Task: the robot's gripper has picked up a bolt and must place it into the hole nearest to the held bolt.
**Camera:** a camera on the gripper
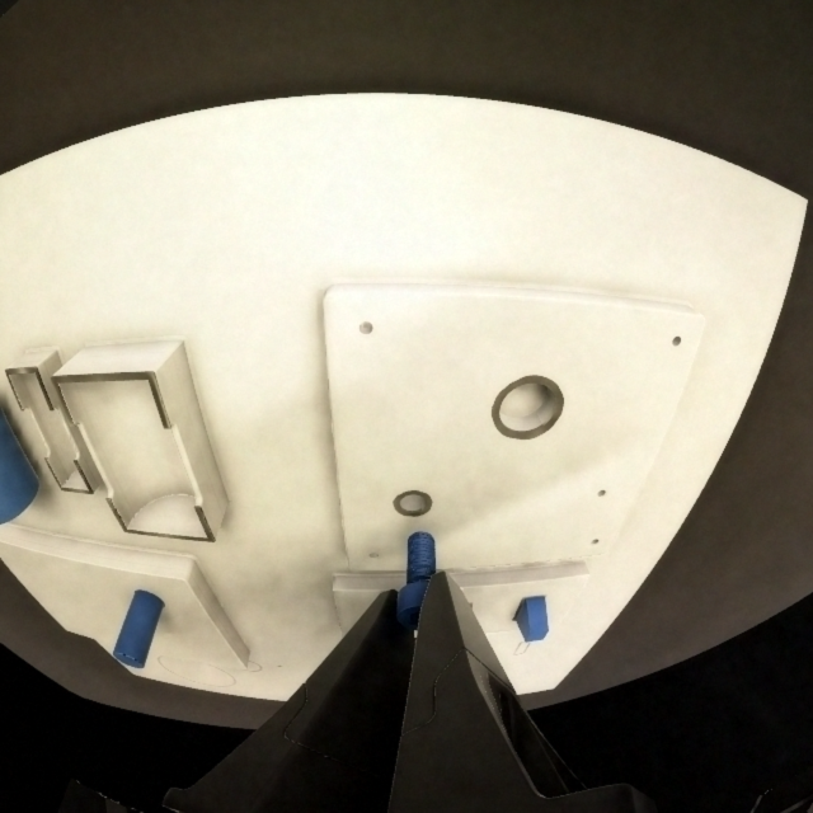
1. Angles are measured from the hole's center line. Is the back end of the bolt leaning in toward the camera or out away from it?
toward

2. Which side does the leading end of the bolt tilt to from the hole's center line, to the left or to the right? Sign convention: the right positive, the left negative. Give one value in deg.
3.4

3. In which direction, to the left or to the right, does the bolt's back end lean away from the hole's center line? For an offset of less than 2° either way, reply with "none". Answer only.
left

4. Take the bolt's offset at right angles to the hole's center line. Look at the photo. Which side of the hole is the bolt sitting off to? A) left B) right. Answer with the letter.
B

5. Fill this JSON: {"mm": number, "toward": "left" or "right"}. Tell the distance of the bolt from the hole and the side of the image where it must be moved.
{"mm": 1.6, "toward": "left"}
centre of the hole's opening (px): (412, 503)
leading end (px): (421, 540)
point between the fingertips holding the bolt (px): (423, 586)
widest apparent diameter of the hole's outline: 27 px
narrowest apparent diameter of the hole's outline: 18 px
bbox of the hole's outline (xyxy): [399, 494, 426, 512]
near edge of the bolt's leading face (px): (420, 531)
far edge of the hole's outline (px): (413, 512)
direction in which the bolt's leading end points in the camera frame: [0.02, -0.49, 0.87]
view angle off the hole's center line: 46.8°
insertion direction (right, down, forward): [-0.04, -0.55, 0.83]

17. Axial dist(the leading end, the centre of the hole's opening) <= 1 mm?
no
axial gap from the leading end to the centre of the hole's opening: 15.8 mm
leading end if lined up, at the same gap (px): (415, 541)
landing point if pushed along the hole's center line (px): (417, 503)
